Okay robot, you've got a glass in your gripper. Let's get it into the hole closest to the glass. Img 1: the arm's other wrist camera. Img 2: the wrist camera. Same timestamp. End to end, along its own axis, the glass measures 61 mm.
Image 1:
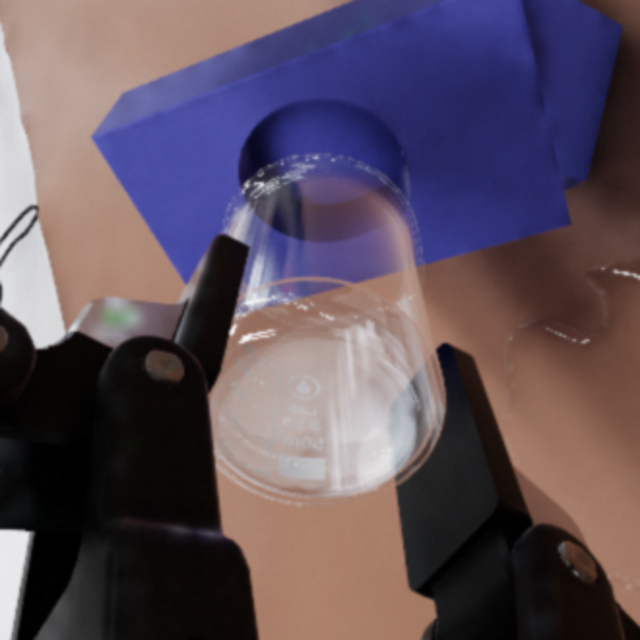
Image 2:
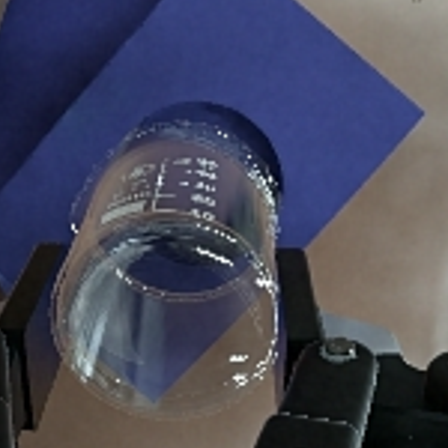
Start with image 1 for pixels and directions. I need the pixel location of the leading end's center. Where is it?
x=325, y=247
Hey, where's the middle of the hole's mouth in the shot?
x=326, y=179
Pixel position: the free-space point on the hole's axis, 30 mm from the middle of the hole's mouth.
x=326, y=239
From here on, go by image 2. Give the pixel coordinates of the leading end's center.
x=174, y=212
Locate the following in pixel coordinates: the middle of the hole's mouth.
x=190, y=184
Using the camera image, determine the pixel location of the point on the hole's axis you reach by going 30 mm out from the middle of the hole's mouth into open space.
x=175, y=208
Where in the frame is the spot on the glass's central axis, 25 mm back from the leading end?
x=167, y=253
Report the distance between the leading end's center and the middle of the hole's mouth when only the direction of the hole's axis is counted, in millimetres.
33.5
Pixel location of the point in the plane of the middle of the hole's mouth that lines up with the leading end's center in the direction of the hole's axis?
x=191, y=184
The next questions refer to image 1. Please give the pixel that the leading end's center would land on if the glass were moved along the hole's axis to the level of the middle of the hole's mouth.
x=326, y=178
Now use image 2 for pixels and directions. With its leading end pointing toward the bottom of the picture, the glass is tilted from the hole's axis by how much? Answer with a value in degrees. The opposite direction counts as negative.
-8
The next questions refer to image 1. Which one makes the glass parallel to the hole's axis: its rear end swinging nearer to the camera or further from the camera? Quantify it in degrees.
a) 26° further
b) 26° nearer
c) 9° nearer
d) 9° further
d
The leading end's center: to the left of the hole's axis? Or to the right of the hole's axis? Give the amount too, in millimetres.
0.2 mm left
